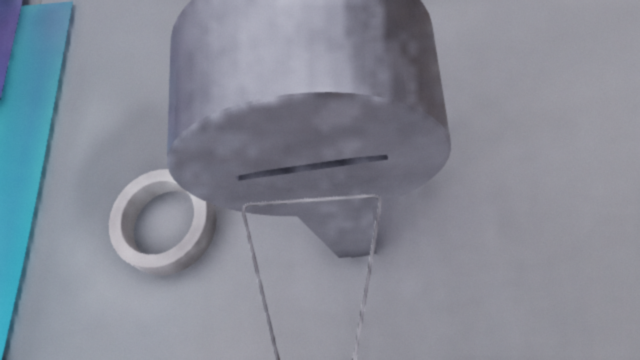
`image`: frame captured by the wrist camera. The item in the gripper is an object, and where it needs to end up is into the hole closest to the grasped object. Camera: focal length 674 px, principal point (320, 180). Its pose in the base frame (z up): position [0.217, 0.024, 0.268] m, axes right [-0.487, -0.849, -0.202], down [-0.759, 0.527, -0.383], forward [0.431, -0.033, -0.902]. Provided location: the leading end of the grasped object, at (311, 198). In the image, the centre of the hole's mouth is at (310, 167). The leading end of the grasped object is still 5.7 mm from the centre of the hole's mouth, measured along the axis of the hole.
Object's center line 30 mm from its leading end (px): (315, 296)
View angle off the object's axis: 67°
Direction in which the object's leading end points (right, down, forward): [-0.05, -0.91, 0.41]
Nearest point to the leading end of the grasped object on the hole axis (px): (311, 185)
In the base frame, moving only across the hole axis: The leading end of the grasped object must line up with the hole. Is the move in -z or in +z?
+z
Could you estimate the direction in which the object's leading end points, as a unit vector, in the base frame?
[0.89, -0.45, -0.01]
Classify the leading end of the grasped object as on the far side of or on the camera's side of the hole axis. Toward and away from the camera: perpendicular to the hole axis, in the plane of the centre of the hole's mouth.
Far side
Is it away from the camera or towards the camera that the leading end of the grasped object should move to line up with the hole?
Towards
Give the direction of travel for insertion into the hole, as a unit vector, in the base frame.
[0.90, -0.44, 0.00]
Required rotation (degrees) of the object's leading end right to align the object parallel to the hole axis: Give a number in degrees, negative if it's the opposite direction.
-1
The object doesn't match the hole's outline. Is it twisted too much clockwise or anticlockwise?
clockwise
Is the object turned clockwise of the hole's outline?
Yes.
